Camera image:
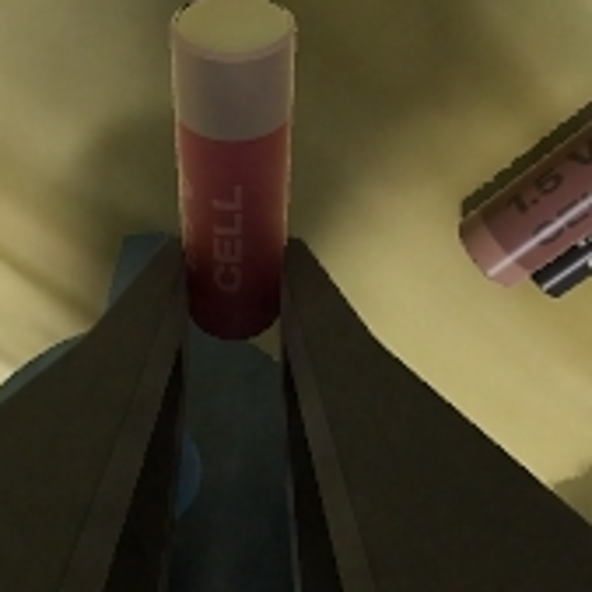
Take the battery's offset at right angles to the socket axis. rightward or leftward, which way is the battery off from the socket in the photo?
rightward

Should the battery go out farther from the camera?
No

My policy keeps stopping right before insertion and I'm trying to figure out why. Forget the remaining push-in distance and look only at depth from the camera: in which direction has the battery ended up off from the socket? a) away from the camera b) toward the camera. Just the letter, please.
a

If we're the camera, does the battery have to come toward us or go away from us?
toward us

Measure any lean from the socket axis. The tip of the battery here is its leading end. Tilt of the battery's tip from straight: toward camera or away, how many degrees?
Away, 6°

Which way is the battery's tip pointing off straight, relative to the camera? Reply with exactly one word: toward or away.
away

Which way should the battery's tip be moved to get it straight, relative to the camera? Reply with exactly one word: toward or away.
toward
